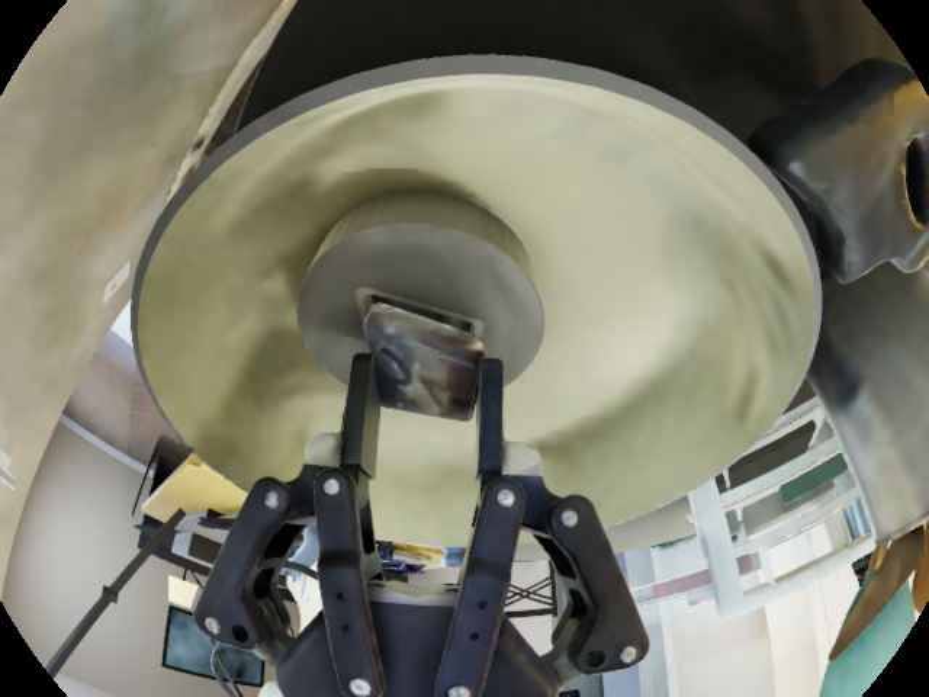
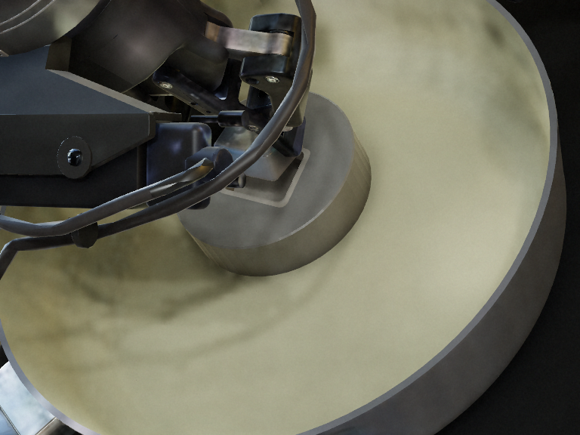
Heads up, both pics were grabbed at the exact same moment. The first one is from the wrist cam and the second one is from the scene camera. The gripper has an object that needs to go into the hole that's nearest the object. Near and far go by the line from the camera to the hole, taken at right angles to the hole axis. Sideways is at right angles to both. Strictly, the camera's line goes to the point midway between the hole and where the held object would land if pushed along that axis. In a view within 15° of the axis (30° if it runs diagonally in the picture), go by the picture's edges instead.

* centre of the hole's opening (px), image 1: (417, 337)
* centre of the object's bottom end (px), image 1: (423, 353)
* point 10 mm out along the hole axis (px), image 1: (415, 357)
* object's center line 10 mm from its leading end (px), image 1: (422, 367)
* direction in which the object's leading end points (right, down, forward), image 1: [-0.04, -0.49, 0.87]
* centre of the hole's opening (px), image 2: (261, 165)
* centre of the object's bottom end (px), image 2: (260, 156)
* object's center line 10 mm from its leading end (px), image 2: (255, 139)
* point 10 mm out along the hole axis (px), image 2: (253, 153)
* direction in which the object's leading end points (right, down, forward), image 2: [0.24, 0.78, 0.57]
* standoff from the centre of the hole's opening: 8.0 mm
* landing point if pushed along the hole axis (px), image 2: (266, 165)
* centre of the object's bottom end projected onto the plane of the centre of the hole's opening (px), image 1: (425, 337)

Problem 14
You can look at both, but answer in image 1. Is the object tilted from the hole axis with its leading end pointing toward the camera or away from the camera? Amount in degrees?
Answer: 18° away

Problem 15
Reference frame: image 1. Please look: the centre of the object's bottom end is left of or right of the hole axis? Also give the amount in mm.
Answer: 2.9 mm right
